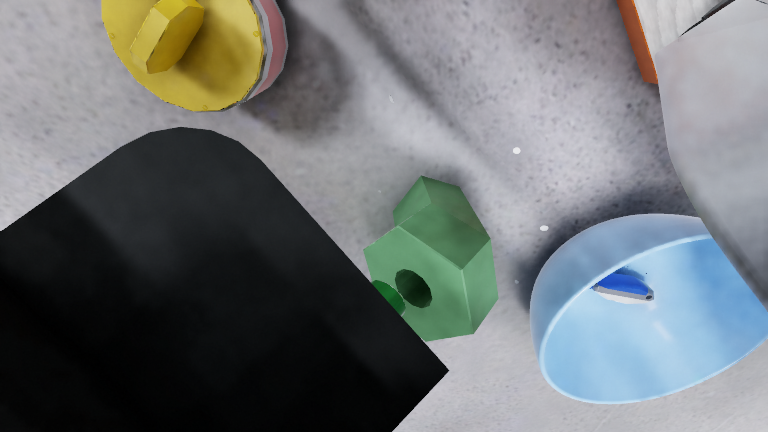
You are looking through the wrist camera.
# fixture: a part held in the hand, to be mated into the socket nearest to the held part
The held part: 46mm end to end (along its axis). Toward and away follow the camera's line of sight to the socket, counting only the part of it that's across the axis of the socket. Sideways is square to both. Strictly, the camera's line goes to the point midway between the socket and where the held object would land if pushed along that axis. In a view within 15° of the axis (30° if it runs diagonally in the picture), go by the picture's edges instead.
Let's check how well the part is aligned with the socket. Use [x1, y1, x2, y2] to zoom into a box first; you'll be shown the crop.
[330, 220, 470, 360]
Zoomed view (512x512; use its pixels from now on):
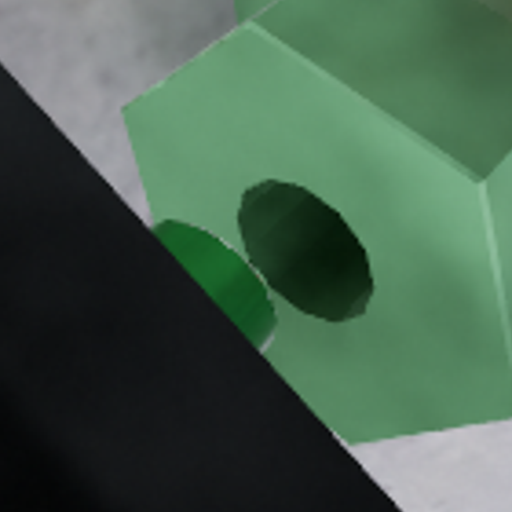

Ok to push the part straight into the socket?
Not yet. Swing the part's back end 6 degrees up in the image and 6 degrees toward the camera, pivoting on its leading end. Shift the part 4.5 mm down in the image and 10.6 mm away from the camera. Then guide it straight in.
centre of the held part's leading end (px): x=215, y=276
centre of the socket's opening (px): x=302, y=251
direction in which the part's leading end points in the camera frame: [0.60, -0.53, 0.60]
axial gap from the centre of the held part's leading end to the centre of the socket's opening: 18.4 mm
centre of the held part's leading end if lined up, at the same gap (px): x=204, y=346
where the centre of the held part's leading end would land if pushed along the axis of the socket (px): x=317, y=183
